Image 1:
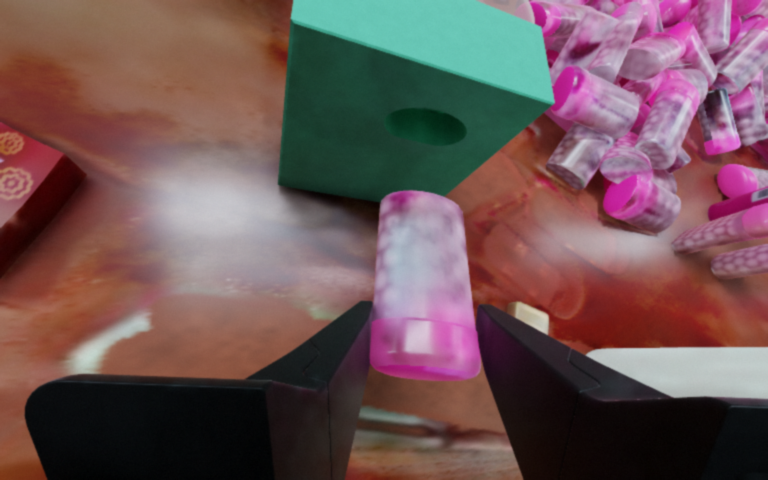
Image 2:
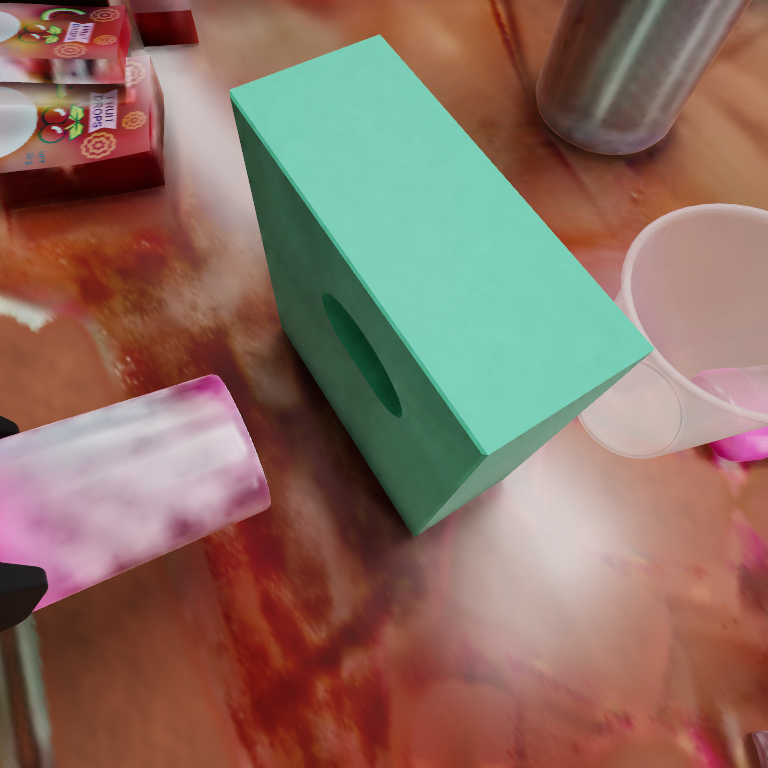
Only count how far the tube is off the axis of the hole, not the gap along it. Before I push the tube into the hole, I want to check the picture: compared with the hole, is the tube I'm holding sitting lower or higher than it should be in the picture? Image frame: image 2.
lower
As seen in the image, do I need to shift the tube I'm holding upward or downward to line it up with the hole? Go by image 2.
upward
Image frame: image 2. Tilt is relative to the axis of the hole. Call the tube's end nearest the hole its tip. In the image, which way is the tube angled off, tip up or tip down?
Tip down
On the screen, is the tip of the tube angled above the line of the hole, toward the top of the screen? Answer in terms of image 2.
No
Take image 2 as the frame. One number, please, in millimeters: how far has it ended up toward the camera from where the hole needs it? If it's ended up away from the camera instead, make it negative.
-7 mm
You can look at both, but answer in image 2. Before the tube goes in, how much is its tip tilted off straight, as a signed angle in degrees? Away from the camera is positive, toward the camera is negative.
+8°
